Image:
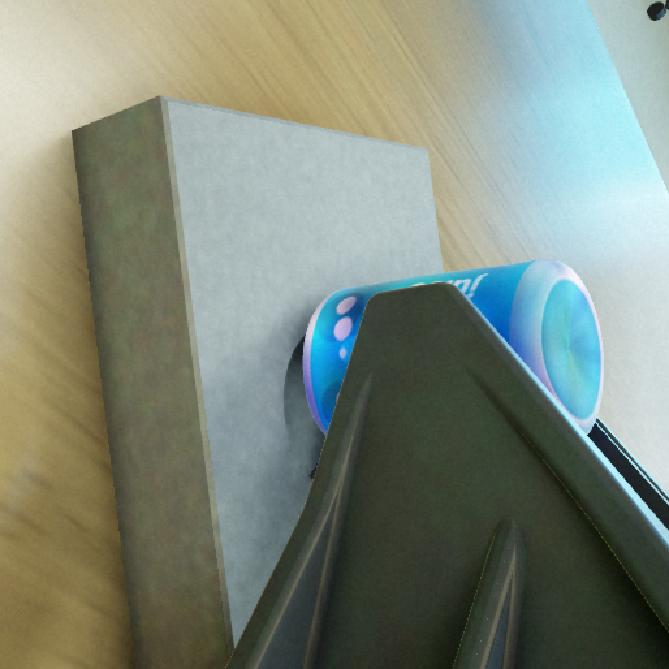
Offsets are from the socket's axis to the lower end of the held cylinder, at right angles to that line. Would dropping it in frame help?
Yes

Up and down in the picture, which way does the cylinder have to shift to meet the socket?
Down

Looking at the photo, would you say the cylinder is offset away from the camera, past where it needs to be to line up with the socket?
No

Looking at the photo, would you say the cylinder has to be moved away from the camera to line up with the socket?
Yes

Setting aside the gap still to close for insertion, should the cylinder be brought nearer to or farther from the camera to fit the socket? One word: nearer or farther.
farther
